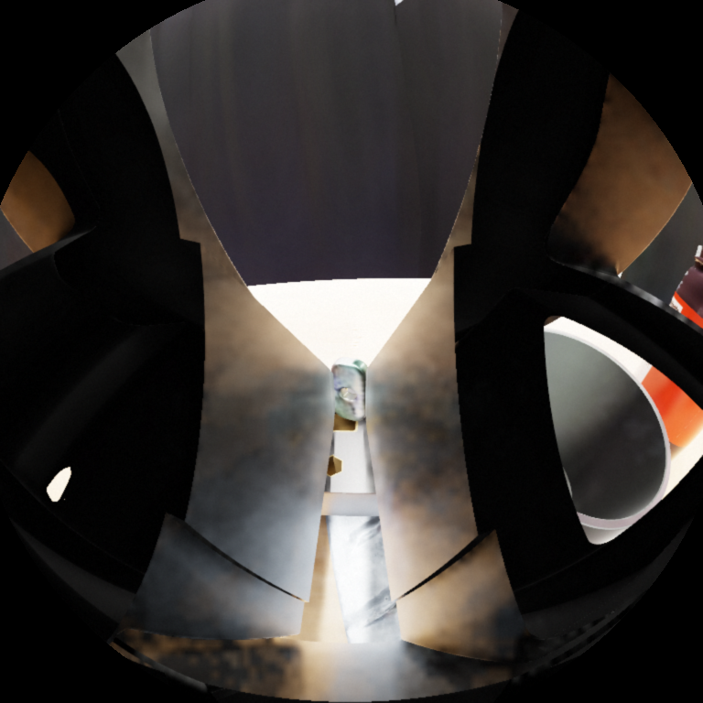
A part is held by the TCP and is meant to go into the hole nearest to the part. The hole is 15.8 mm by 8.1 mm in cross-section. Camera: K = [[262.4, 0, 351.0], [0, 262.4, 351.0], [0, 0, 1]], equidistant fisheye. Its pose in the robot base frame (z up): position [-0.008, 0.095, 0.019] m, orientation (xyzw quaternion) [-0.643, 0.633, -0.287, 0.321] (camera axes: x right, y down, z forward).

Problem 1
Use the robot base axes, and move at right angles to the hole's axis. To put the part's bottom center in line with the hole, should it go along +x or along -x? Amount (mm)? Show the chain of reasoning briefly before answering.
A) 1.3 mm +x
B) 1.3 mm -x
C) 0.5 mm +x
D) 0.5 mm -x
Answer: Move right ≈ -6.3 mm, along [0.14, -0.99, 0.00]
Move farther from the camera ≈ -0.4 mm, along [0.99, 0.14, 0.00]
x: -6.3 × 0.14 + -0.4 × 0.99 = -1.3 mm
Answer: B
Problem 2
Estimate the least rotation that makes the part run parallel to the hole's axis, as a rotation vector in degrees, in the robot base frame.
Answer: [-1, -8, 0]
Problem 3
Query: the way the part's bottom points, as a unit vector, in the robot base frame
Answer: [-0.15, 0.01, -0.99]
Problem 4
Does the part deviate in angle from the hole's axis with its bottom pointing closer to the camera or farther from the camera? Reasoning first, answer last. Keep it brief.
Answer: Bottom at [351, 416]
20 mm back along its center line: [349, 374]
If it were straight, that would be at [348, 380]
The difference has a component of 6.0 px farther from the camera
At about 2.09 px/mm, that's 6.0 / 2.09 = 2.9 mm
Its upper end leans asin(2.9 / 20) = 8° that way, so its bottom points closer to the camera
Answer: closer
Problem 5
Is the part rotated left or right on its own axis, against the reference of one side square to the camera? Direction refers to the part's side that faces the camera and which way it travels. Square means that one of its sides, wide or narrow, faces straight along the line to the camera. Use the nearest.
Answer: left
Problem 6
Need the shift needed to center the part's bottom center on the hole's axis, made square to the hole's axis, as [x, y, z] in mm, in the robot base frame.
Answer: [-1.3, 6.1, 0.0]
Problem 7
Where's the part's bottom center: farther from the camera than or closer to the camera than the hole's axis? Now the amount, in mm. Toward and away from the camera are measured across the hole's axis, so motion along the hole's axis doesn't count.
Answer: 0.4 mm farther
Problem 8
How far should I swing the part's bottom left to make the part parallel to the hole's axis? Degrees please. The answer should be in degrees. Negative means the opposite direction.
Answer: -2
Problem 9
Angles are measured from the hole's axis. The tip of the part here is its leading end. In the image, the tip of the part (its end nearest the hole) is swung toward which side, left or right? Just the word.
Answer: left
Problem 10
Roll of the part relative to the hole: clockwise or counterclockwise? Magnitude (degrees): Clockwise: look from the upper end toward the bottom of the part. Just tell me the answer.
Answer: 19 deg clockwise
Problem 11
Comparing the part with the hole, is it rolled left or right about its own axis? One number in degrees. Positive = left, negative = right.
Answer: 19
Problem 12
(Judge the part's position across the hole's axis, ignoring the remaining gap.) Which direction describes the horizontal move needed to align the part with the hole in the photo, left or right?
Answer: Left
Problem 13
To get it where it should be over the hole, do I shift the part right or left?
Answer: left
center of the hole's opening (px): [335, 422]
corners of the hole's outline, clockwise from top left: [316, 413], [356, 414], [355, 430], [314, 430]
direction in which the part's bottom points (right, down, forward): [0.02, 0.86, 0.51]
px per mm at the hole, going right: 2.6
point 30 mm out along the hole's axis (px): [327, 365]
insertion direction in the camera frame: [0.04, 0.78, 0.63]
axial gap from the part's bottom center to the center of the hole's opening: 2.1 mm
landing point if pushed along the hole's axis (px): [351, 419]
